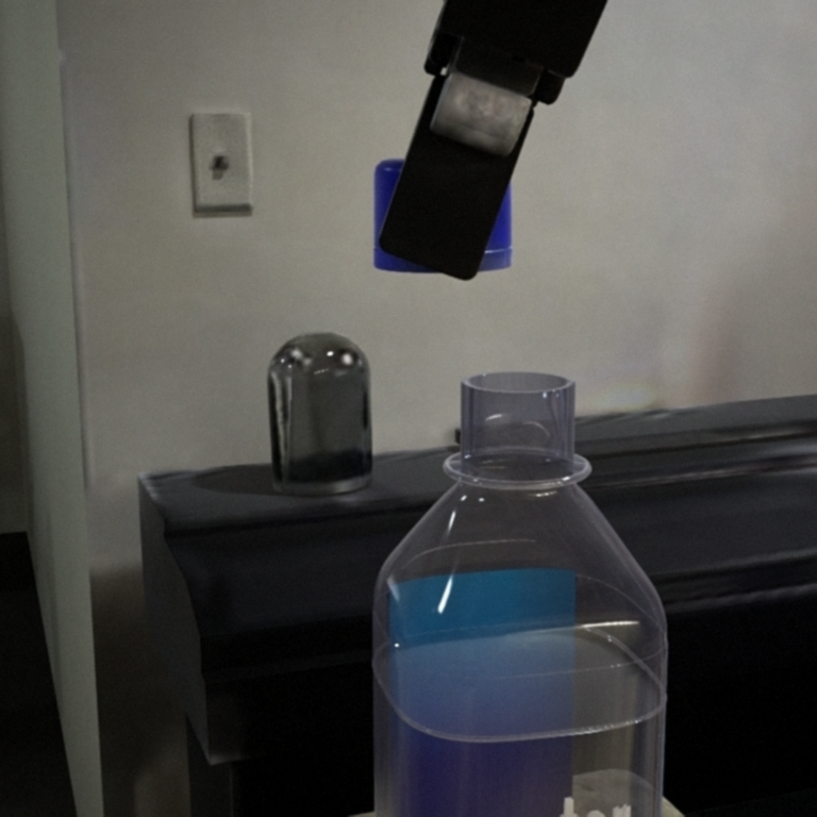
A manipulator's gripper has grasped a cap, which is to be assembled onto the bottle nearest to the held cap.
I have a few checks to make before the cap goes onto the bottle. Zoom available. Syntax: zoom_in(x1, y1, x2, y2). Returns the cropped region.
zoom_in(80, 20, 560, 500)
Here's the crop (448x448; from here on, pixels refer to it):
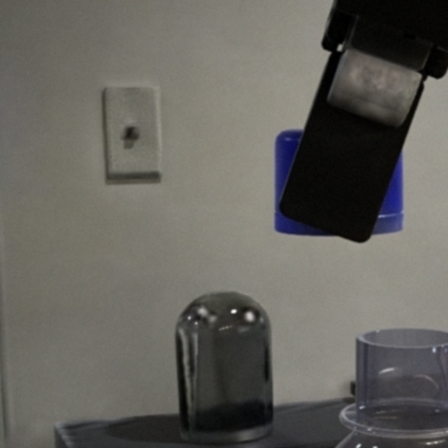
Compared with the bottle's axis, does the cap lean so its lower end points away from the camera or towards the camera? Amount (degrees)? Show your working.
If it were straight, the cap would be seen about 84° from end-on
It's seen about 84° from end-on
Its top leans 84 - 84 = 0°
So: 0°
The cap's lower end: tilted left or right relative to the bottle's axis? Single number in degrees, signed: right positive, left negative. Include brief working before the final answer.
Lower end at [339, 229]
10 mm back along its center line: [338, 187]
If it were straight, that would be at [339, 187]
The difference has a component of 0.3 px left
At about 4.24 px/mm, that's 0.3 / 4.24 = 0.1 mm
Its top leans asin(0.1 / 10) = 1° that way, so its lower end points right
So: 1
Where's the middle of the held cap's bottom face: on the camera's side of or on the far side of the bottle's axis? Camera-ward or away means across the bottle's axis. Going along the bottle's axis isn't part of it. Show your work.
Lower end at [339, 229], bottle at [408, 337]
Gap along the axis ≈ 24.8 mm
Pushed straight on, it lands at [339, 332]
Its miss has a component of 5.0 px away from the camera
Scale that way ≈ 0.8 px/mm
Offset = 5.0 / 0.8 = 6.2 mm
So: Far side
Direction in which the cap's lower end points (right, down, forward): [0.01, 0.98, 0.20]
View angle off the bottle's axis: 79°
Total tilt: 1°
